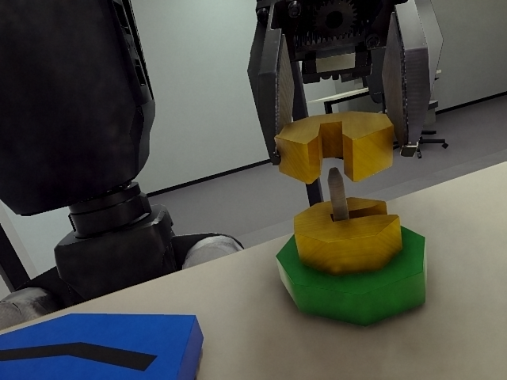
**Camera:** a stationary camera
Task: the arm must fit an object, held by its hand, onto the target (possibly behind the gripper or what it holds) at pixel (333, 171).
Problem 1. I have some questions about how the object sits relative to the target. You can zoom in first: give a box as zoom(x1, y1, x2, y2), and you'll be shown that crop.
zoom(270, 80, 440, 250)
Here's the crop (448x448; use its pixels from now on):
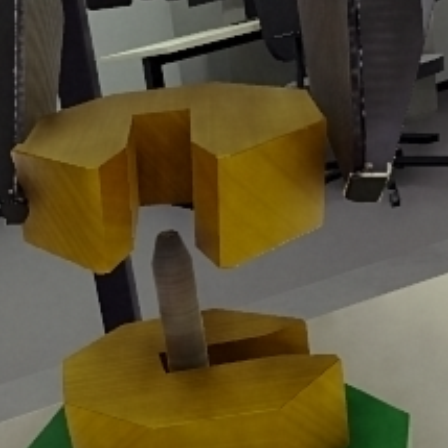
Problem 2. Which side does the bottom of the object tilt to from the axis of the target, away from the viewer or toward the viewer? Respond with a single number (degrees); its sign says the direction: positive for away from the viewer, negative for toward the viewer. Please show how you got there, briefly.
Bottom at (165, 213)
10 mm back along its center line: (161, 141)
If it were straight, that would be at (153, 140)
The difference has a component of 1.5 px toward the viewer
At about 1.12 px/mm, that's 1.5 / 1.12 = 1.3 mm
Its rear end leans asin(1.3 / 10) = 7° that way, so its bottom points away from the viewer
=> 7
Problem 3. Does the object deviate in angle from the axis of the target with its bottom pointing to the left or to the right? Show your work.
Bottom at (165, 213)
10 mm back along its center line: (161, 141)
If it were straight, that would be at (153, 140)
The difference has a component of 7.6 px to the right
At about 8.07 px/mm, that's 7.6 / 8.07 = 0.9 mm
Its rear end leans asin(0.9 / 10) = 5° that way, so its bottom points to the left
=> Left
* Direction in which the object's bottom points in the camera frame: [0.17, 0.89, 0.42]
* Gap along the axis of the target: 3.6 mm
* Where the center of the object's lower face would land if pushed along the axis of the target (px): (169, 239)
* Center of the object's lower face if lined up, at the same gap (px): (164, 214)
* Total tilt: 9°
